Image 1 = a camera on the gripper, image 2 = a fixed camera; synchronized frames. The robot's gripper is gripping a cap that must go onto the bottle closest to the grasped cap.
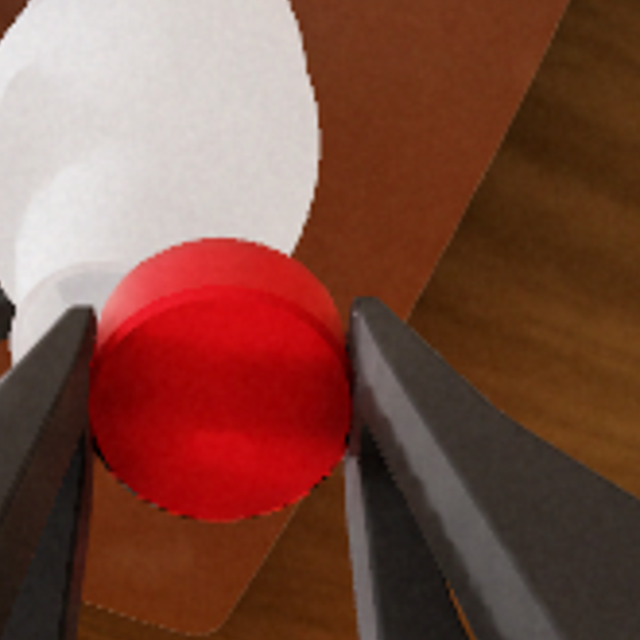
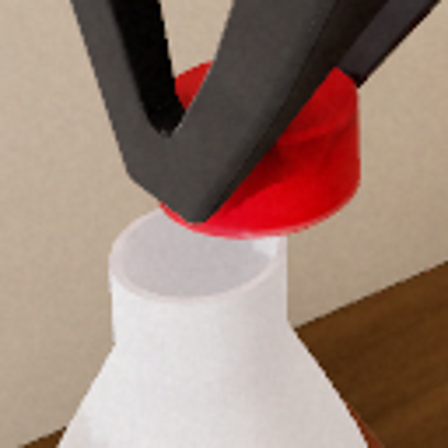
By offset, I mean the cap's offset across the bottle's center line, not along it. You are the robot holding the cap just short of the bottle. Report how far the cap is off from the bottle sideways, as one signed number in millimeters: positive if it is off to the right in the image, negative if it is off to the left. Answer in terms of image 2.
+9.0 mm
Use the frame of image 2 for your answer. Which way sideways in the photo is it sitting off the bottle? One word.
right
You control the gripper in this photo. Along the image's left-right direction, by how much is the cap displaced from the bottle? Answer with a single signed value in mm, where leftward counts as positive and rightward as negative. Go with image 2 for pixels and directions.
-9.0 mm
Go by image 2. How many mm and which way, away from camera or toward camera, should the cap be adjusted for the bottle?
11.3 mm toward the camera.
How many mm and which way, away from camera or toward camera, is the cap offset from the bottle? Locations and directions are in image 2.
11.3 mm away from the camera.
